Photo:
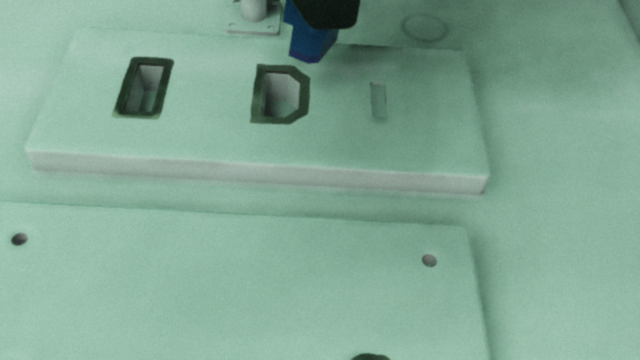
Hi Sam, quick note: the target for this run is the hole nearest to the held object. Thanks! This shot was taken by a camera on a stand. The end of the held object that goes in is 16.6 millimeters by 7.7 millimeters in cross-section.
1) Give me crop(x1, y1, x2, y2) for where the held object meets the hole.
crop(220, 0, 410, 190)
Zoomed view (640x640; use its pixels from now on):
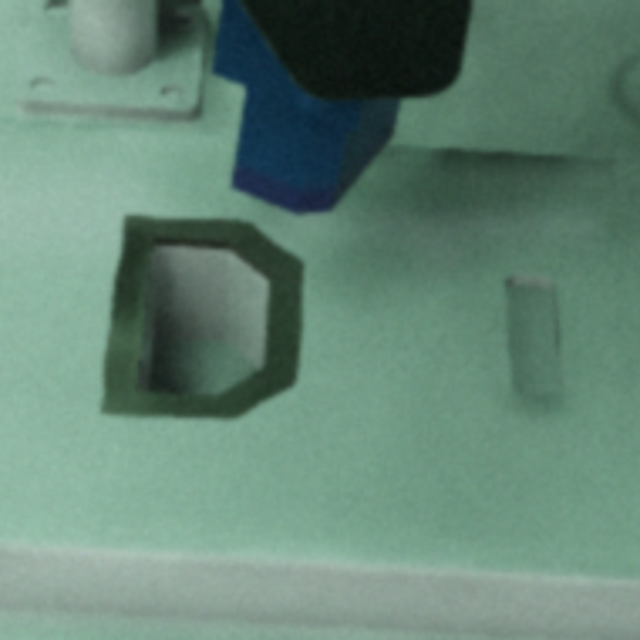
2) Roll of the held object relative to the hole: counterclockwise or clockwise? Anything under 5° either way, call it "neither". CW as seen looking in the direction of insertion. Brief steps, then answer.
Across its bottom, its midline runs from (275, 137) to (363, 172)
Matched to the hole, that would run from (270, 146) to (366, 163)
So it's rolled about 21° clockwise
So: Clockwise
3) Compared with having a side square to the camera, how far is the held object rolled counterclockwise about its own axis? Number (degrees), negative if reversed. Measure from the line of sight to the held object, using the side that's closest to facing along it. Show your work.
Across its bottom, its midline runs from (275, 137) to (363, 172)
Square to the camera, that would run from (271, 145) to (366, 164)
So it's rolled about 18° clockwise
So: -18
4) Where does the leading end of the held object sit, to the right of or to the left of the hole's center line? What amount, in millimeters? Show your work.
Bottom at (318, 154), hole at (206, 316)
Gap along the axis ≈ 12.2 mm
Pushed straight in, it lands at (310, 271)
Its miss has a component of 101.9 px right
Scale that way ≈ 12.1 px/mm
Offset = 101.9 / 12.1 = 8.4 mm
So: 8.4 mm right
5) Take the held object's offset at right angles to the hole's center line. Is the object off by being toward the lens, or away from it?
Away from the lens, 6.2 mm.
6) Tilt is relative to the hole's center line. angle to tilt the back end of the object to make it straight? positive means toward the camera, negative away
+4°
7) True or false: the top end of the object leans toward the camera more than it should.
False
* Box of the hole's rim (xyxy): [138, 239, 268, 395]
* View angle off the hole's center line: 47°
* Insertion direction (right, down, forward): [-0.06, 0.63, 0.77]
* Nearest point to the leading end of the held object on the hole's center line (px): (208, 199)
